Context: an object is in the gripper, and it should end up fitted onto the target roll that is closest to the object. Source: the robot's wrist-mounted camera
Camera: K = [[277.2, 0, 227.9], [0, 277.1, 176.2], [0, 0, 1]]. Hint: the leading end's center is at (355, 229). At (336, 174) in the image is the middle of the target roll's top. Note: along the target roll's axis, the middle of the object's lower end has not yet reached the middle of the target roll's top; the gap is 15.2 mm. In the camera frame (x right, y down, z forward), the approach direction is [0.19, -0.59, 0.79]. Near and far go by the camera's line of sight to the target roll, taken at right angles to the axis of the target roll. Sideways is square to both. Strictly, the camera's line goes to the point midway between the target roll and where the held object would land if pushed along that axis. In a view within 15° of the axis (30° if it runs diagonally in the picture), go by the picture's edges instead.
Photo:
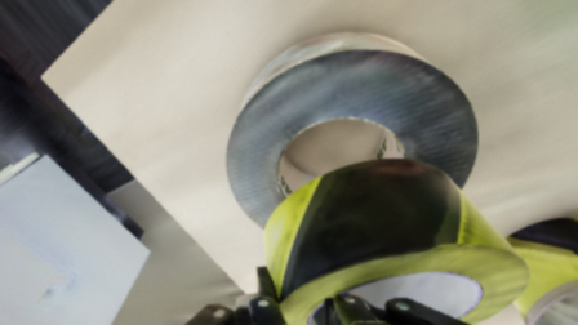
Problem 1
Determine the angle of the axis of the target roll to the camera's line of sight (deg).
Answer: 36

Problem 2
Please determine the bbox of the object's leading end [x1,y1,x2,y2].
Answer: [264, 157, 456, 274]

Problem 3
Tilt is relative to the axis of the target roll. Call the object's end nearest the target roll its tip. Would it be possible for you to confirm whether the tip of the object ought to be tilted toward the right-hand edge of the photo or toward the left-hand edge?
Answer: It ought to be tilted toward the right-hand edge.

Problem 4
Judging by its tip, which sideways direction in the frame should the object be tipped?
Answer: Right

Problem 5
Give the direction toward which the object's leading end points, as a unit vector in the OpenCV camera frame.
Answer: [-0.02, -0.68, 0.74]

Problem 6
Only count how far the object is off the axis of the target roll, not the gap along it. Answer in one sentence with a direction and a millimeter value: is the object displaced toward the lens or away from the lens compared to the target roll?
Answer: It is displaced 32.5 mm away from the lens.

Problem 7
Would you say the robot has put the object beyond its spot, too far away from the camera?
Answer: Yes

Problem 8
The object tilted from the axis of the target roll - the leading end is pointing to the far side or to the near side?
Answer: near side

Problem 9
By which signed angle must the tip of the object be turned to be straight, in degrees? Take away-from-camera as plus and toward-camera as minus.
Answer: +10°

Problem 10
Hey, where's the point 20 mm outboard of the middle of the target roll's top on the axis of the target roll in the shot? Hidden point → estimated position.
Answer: (340, 195)

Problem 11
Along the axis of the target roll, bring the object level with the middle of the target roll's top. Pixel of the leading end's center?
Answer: (351, 212)
